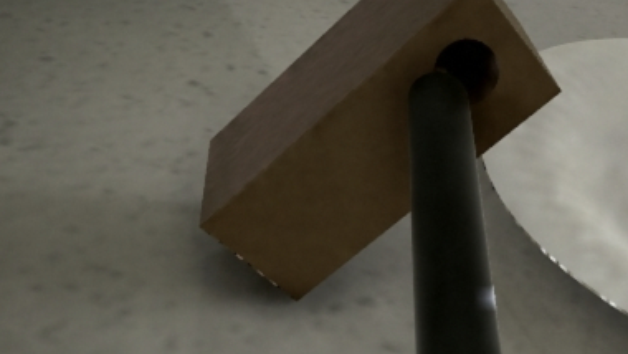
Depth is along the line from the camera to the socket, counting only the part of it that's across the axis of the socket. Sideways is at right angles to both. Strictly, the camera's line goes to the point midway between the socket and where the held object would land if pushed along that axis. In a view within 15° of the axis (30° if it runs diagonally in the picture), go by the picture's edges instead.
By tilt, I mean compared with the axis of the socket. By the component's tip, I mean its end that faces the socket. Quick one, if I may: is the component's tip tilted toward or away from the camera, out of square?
Toward
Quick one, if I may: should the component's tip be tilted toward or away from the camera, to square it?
Away
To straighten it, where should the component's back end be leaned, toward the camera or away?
It should be leaned toward the camera.
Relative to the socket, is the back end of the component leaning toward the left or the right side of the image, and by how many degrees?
Toward the left side, 7.7 degrees
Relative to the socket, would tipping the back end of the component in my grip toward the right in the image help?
Yes
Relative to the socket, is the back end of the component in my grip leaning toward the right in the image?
No
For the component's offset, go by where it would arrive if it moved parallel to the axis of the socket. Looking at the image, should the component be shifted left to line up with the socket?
No
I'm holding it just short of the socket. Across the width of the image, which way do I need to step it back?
To the right.
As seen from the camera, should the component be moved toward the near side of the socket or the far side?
near
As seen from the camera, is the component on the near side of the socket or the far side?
far
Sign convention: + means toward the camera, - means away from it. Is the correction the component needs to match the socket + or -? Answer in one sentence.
The correction is +.
